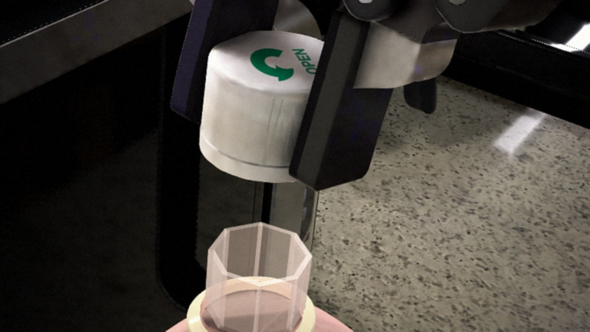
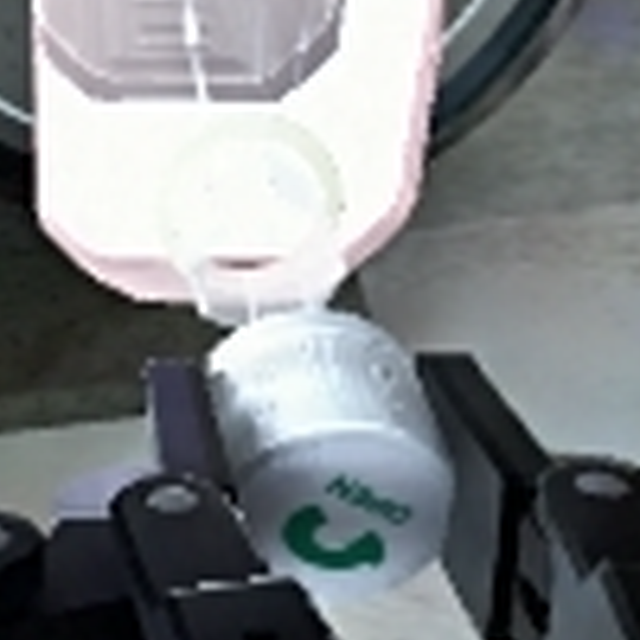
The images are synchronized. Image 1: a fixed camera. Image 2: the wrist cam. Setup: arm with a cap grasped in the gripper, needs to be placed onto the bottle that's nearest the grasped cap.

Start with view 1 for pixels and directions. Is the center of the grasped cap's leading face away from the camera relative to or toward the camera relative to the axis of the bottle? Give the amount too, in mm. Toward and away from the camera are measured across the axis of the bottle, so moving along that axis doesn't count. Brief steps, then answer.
View 1: leading end at [269, 147], bottle at [260, 252]
View 2: leading end at [299, 404], bottle at [265, 270]
Let g be the gap along the axis, d the offset away from view 1's camera, and s the offset to the right in view 1
s ≈ -0.4 mm
In view 1 it looks 23.9 mm out along the axis: 0.79 g + 0.61 d = 23.9
In view 2 it looks 18.6 mm out along the axis: 0.53 g - 0.77 d - 0.35 s = 18.6
Solving: g = 31.8 mm, d = -2.1 mm
Answer: toward, 2.1 mm

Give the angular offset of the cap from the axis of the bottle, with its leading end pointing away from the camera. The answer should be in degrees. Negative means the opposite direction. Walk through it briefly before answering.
Leading end at [269, 147]
20 mm back along its center line: [278, 70]
If it were straight, that would be at [277, 69]
The difference has a component of 1.0 px toward the camera
At about 2.15 px/mm, that's 1.0 / 2.15 = 0.5 mm
Its tail end leans asin(0.5 / 20) = 1° that way, so its leading end points away from the camera
Answer: 1
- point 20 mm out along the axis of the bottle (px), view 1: [267, 185]
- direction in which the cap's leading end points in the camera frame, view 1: [-0.11, 0.82, 0.56]
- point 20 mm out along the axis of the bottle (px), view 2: [282, 343]
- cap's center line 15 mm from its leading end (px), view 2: [318, 478]
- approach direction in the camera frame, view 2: [-0.03, -0.55, 0.83]
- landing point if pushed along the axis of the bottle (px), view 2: [271, 280]
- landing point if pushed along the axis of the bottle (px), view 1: [258, 257]
